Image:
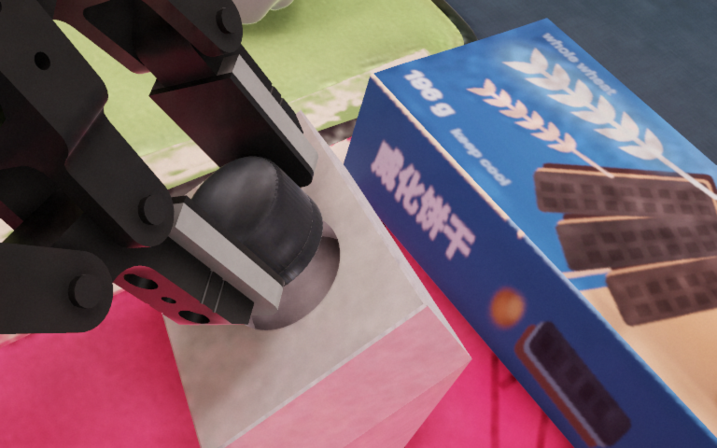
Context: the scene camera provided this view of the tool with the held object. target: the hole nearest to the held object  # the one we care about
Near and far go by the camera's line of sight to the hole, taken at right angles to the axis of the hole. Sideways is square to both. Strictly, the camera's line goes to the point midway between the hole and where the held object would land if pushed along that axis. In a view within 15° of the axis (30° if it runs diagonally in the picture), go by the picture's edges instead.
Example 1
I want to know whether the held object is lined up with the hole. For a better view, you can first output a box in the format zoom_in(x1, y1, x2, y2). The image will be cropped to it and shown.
zoom_in(180, 190, 390, 400)
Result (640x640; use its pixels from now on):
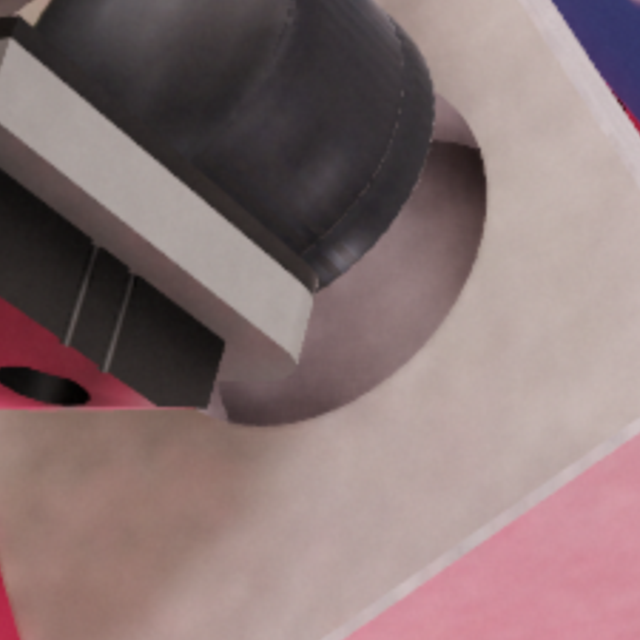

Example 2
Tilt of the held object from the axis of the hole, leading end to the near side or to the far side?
near side

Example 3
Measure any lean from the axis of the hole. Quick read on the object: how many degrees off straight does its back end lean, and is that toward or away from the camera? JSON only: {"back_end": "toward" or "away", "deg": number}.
{"back_end": "away", "deg": 3}

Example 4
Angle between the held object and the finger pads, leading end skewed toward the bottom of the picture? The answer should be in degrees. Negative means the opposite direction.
0

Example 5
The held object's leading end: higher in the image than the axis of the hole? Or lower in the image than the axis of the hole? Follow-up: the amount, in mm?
higher, 3.2 mm

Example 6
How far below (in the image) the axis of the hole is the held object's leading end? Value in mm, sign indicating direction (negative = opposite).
-3.2
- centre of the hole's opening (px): (310, 243)
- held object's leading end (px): (285, 165)
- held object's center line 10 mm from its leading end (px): (210, 99)
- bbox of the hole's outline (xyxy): [144, 74, 487, 425]
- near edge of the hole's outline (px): (421, 348)
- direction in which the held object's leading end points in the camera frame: [0.48, 0.51, 0.71]
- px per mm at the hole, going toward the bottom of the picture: 12.4
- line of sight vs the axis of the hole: 44 degrees
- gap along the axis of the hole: 8.1 mm
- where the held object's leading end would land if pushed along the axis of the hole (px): (337, 214)
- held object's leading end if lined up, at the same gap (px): (256, 195)
